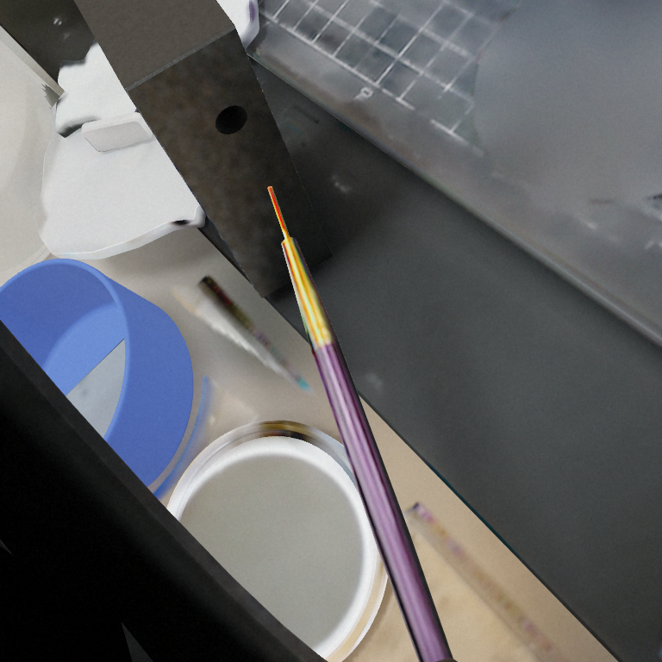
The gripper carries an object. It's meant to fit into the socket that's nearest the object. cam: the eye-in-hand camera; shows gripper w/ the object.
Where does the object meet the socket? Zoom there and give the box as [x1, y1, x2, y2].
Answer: [170, 80, 430, 340]
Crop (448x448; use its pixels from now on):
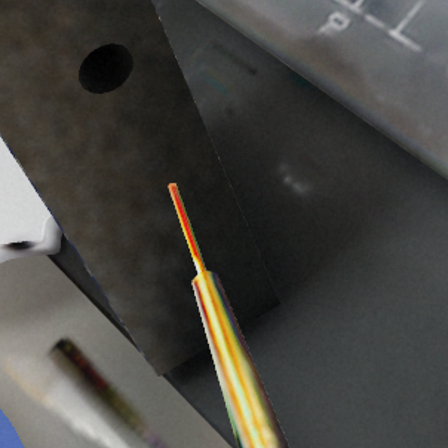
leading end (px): [172, 185]
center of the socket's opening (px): [106, 69]
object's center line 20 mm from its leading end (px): [222, 328]
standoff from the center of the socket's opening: 13.8 mm
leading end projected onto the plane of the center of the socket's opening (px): [125, 113]
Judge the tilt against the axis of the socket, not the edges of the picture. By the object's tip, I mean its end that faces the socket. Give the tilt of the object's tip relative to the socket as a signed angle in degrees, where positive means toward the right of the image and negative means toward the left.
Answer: +12°
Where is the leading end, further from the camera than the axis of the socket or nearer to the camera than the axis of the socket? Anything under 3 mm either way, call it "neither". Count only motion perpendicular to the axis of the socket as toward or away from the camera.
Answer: further
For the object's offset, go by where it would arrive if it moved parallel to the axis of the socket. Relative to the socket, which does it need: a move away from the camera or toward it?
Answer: toward
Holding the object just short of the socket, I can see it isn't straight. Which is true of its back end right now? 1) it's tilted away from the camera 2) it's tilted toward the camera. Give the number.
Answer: 1
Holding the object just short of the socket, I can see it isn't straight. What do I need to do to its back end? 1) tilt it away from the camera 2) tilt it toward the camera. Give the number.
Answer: 2
